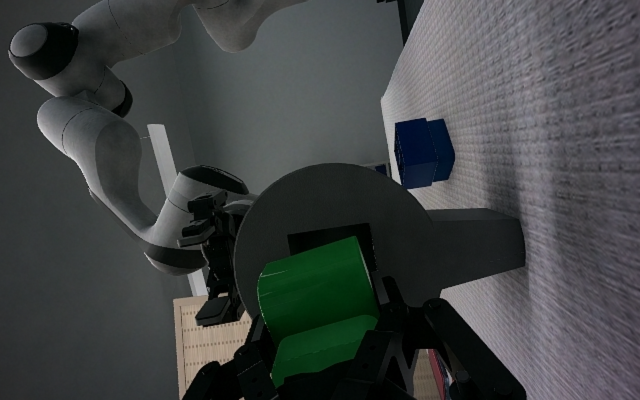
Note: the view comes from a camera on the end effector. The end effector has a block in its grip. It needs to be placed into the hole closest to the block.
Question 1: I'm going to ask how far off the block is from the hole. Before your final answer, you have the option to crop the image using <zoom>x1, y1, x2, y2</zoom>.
<zoom>240, 180, 420, 360</zoom>
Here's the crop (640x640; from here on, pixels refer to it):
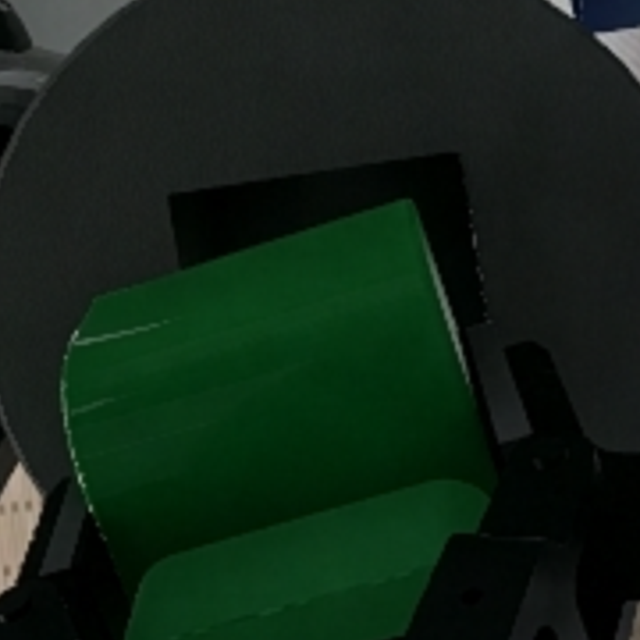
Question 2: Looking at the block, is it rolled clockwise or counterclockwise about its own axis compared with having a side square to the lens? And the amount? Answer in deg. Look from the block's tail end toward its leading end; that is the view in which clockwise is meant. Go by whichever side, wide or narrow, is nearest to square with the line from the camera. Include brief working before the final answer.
Across its leading end, its midline runs from [148, 447] to [464, 352]
Square to the camera, that would run from [138, 386] to [472, 415]
So it's rolled about 23° counterclockwise
Answer: counterclockwise, 23°
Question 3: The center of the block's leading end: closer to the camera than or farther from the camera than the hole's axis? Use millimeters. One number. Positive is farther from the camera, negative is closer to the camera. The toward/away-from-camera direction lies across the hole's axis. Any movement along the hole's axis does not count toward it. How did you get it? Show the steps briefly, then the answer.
Leading end at [304, 400], hole at [335, 316]
Gap along the axis ≈ 33.7 mm
Pushed straight in, it lands at [320, 338]
Its miss has a component of 25.2 px farther from the camera
Scale that way ≈ 4.4 px/mm
Offset = 25.2 / 4.4 = 5.7 mm
Answer: 5.7
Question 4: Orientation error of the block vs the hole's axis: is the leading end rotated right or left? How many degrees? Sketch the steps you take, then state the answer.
Leading end at [304, 400]
50 mm back along its center line: [292, 559]
If it were straight, that would be at [267, 539]
The difference has a component of 28.3 px right
At about 6.93 px/mm, that's 28.3 / 6.93 = 4.1 mm
Its tail end leans asin(4.1 / 50) = 5° that way, so its leading end points left
Answer: left, 5°
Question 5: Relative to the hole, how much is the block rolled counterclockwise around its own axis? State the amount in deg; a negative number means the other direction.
9
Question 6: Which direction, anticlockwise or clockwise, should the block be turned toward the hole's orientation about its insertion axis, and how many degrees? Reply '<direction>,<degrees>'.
clockwise,9
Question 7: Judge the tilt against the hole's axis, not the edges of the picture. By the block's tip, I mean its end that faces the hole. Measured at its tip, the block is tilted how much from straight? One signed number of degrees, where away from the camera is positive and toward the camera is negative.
-2°
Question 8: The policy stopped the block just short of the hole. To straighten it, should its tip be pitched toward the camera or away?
Its tip should be pitched away from the camera.
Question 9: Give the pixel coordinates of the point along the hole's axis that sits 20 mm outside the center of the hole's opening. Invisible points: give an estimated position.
[327, 349]
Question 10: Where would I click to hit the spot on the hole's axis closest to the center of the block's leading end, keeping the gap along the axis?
[321, 375]
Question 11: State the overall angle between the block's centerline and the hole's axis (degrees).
5°
